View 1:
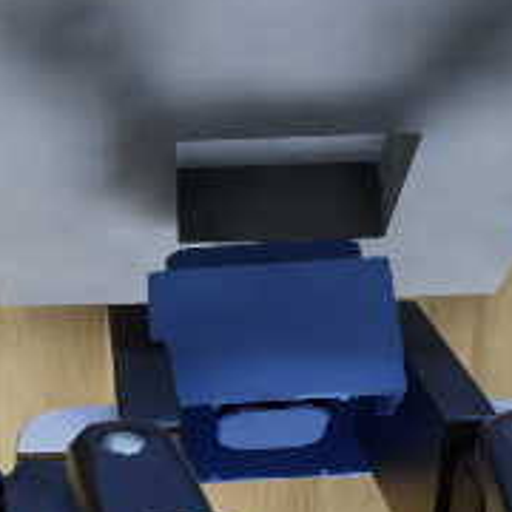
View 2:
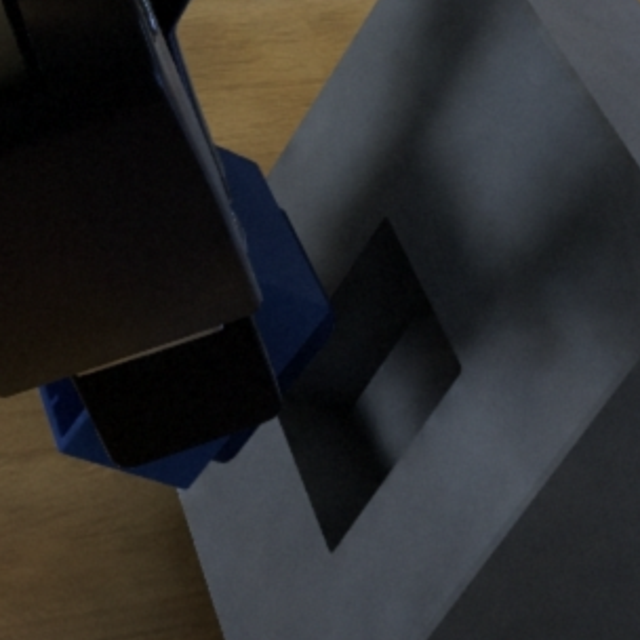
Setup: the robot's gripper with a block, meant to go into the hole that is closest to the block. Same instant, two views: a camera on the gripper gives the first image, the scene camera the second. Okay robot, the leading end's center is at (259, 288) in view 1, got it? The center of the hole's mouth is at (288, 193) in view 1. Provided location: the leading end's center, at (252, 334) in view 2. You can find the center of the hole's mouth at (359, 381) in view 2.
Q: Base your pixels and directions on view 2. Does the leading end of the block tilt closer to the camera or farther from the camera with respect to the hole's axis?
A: farther
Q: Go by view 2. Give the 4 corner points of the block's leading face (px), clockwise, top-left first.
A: (281, 199), (343, 323), (223, 474), (171, 343)
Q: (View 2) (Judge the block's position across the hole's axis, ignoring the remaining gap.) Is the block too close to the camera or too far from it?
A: Too far
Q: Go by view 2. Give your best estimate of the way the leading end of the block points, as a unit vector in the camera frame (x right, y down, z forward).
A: [0.70, 0.29, 0.65]
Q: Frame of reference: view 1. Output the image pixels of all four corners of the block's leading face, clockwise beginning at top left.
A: (164, 247), (363, 234), (342, 323), (169, 334)
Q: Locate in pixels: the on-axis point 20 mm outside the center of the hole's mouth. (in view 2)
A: (228, 346)
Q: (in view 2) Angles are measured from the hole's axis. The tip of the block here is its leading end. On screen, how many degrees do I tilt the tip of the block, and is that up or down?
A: 4°, up
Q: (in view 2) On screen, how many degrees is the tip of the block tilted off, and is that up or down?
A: 4°, down
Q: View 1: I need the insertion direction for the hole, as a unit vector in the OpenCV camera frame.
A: [0.00, -0.95, 0.32]
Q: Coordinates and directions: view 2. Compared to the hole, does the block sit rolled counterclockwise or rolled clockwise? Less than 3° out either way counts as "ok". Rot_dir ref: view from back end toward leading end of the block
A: ok
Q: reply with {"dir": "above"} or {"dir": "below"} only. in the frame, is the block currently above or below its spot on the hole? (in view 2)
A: {"dir": "above"}
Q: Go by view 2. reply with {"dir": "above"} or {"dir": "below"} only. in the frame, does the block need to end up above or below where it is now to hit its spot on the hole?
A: {"dir": "below"}
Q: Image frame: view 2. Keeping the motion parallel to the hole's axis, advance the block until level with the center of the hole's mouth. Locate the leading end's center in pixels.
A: (346, 360)
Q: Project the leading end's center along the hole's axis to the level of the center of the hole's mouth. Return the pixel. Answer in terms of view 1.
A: (254, 196)
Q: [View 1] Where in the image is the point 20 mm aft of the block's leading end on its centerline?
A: (271, 416)
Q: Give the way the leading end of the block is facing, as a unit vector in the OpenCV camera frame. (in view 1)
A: [-0.02, -0.91, 0.42]
